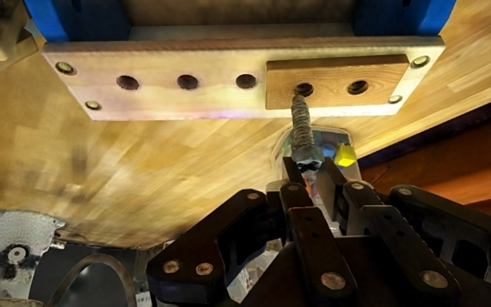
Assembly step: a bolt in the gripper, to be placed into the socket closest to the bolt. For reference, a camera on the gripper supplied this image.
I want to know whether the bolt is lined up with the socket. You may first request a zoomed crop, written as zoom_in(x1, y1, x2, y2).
zoom_in(250, 50, 350, 150)
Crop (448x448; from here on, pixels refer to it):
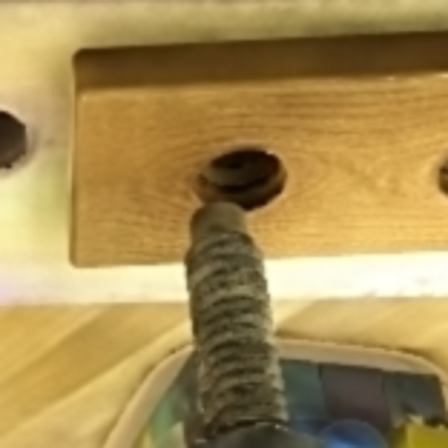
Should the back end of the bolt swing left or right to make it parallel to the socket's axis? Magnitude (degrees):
0.8° right
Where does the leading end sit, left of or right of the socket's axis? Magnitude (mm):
4.1 mm left
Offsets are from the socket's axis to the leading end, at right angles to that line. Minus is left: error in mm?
-4.1 mm
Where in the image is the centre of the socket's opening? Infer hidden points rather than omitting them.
(240, 182)
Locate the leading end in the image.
(217, 217)
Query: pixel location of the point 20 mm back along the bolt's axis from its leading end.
(232, 327)
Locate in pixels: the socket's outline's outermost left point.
(195, 191)
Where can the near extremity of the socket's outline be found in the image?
(236, 152)
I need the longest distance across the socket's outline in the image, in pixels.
93
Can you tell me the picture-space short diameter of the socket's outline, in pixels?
59
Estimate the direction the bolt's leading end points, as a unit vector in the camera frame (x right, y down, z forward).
[-0.01, -0.87, 0.49]
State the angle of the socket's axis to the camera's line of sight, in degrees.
49.7
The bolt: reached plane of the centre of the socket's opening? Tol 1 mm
no
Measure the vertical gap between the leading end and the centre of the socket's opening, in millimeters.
6.1
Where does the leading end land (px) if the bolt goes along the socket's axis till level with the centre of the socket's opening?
(212, 186)
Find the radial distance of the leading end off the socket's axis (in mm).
4.2
